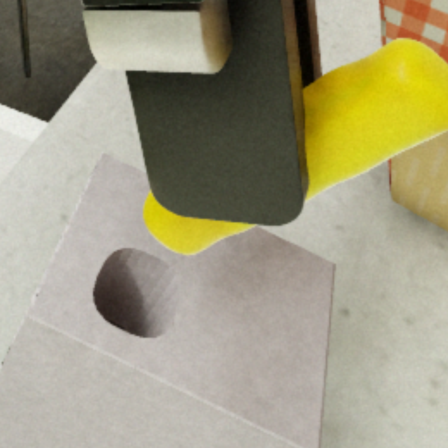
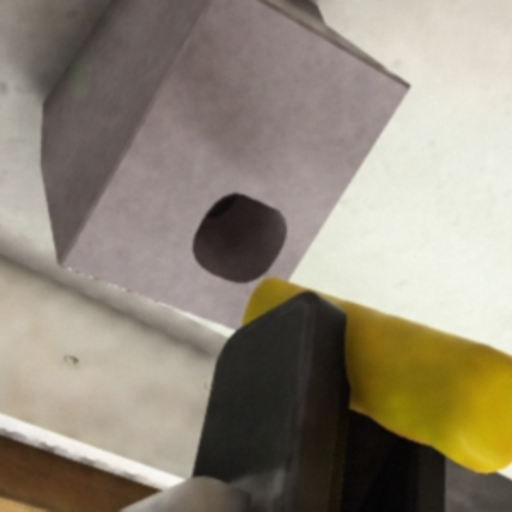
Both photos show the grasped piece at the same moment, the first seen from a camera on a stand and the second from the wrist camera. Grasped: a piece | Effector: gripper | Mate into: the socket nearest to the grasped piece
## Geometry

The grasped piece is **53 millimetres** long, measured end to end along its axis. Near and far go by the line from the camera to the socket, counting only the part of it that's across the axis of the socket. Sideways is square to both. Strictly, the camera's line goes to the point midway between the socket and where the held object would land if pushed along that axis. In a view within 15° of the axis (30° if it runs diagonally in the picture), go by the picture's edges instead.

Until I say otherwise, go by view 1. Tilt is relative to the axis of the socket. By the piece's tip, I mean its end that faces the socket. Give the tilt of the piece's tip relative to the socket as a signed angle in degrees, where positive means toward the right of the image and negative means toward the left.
-21°
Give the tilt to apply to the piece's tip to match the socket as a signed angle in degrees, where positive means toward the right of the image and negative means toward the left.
+21°
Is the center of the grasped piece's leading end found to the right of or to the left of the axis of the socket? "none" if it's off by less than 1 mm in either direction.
Left
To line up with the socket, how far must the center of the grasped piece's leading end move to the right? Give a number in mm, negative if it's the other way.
3
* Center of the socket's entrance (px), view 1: (139, 291)
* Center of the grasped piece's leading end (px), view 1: (167, 219)
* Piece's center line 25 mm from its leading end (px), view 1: (277, 160)
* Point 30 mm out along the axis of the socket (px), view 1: (198, 199)
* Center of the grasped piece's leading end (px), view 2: (271, 318)
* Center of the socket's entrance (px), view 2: (241, 239)
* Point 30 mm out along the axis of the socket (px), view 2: (294, 330)
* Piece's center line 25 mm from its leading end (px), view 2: (358, 355)
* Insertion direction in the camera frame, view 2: [-0.32, -0.40, 0.86]
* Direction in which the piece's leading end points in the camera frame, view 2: [-0.49, -0.06, 0.87]
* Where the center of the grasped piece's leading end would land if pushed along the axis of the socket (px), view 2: (234, 251)
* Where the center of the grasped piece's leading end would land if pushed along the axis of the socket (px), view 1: (125, 286)
